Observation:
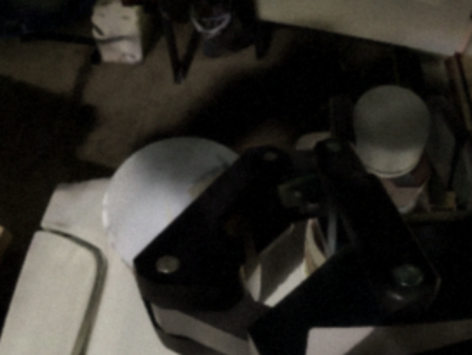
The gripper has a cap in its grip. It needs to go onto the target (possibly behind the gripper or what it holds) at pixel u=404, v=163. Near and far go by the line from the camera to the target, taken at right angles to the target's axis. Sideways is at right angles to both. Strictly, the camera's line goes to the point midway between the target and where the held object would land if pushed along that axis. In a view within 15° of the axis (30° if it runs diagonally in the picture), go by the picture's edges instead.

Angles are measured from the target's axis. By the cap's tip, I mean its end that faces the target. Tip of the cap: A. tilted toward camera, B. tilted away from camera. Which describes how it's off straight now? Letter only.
B
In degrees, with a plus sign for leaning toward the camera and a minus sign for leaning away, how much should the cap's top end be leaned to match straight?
-9°
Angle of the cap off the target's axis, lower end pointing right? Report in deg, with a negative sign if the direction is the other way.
2
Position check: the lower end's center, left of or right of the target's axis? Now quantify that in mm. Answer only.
Left, 10.7 mm
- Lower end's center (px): (385,143)
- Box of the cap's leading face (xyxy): [348, 111, 422, 177]
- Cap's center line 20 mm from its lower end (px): (394,117)
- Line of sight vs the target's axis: 38°
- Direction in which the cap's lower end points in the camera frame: [-0.04, 0.54, 0.84]
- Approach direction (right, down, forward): [-0.13, 0.65, 0.75]
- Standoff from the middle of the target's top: 9.9 mm
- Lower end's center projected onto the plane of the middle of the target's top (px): (379,156)
